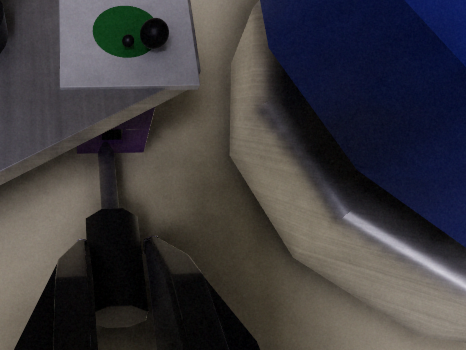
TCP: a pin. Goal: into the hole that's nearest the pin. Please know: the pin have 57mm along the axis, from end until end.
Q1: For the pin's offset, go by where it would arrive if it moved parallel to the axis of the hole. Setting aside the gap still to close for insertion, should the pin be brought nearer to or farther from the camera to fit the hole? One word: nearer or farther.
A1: nearer
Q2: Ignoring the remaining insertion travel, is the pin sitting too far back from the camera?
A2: Yes.
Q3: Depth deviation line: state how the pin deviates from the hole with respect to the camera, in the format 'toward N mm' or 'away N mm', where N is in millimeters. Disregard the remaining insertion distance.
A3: away 2.2 mm
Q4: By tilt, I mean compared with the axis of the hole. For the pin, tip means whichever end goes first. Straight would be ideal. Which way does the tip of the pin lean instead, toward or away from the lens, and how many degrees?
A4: Away from the lens, 11°
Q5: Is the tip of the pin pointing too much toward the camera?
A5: No
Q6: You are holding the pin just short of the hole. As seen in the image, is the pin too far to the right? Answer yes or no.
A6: No
